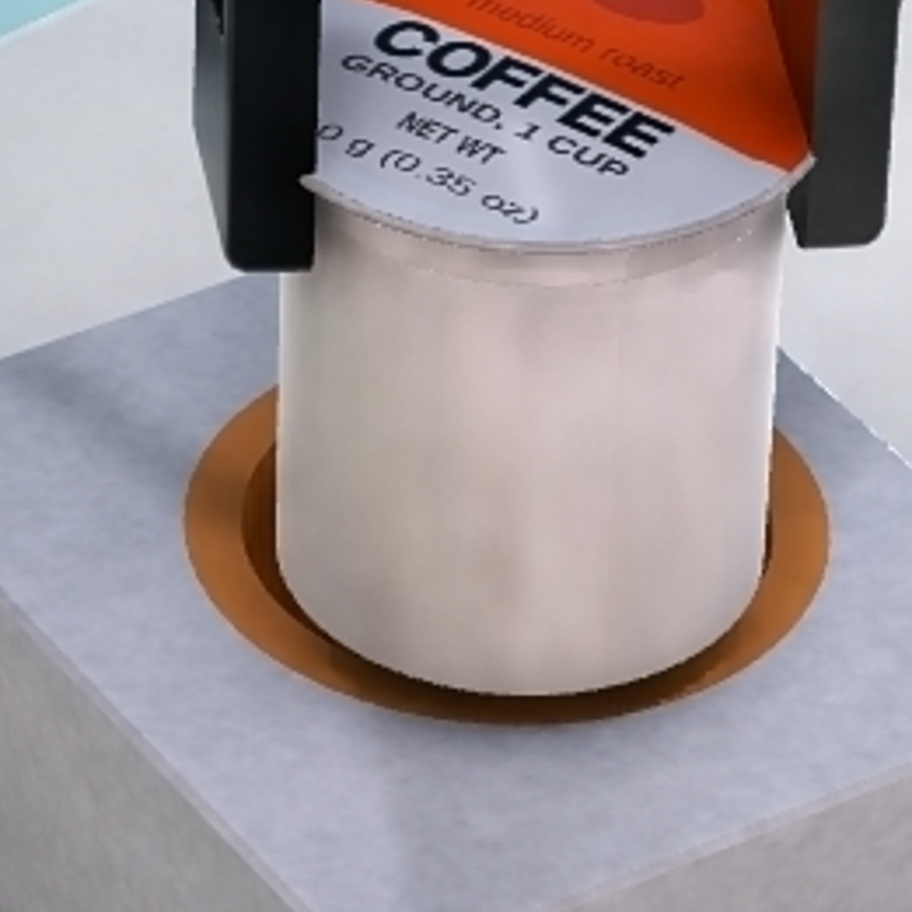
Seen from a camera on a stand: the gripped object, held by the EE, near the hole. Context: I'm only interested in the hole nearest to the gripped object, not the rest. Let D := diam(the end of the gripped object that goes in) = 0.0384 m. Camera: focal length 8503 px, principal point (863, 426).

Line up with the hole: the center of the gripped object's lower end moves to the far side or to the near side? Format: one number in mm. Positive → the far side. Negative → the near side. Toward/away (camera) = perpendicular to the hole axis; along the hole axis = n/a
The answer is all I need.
9
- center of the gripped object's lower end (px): (519, 556)
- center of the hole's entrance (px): (507, 523)
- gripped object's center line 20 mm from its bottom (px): (528, 348)
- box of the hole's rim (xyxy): [240, 366, 772, 688]
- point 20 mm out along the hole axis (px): (515, 319)
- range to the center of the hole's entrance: 67.7 cm
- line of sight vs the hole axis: 53°
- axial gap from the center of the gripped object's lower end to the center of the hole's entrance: 3 mm
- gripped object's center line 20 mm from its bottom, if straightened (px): (528, 351)
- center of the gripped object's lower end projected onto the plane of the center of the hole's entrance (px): (518, 589)
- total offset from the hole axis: 9 mm
